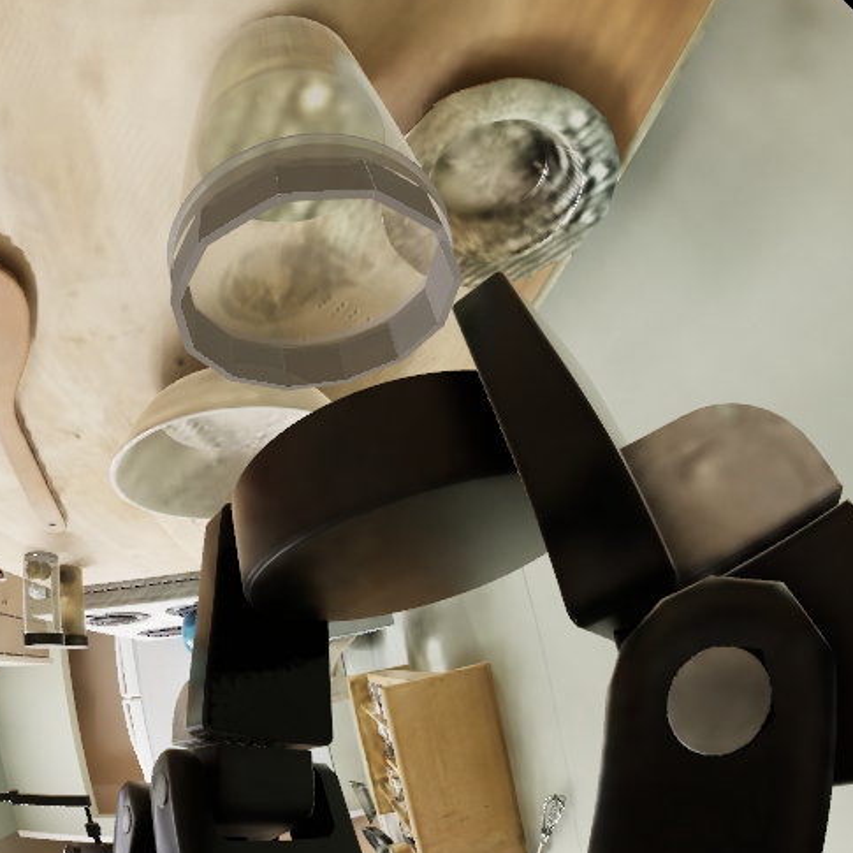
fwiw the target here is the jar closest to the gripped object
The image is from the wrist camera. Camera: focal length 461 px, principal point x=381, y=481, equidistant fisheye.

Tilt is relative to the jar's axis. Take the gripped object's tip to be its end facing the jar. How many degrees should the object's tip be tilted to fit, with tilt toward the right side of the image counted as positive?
3°
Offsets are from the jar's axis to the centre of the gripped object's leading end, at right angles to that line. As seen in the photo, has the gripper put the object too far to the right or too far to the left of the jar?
It has put it too far to the right.
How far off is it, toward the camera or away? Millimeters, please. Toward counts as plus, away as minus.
-12.0 mm
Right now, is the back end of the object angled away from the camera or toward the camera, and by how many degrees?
Toward the camera, 8 degrees
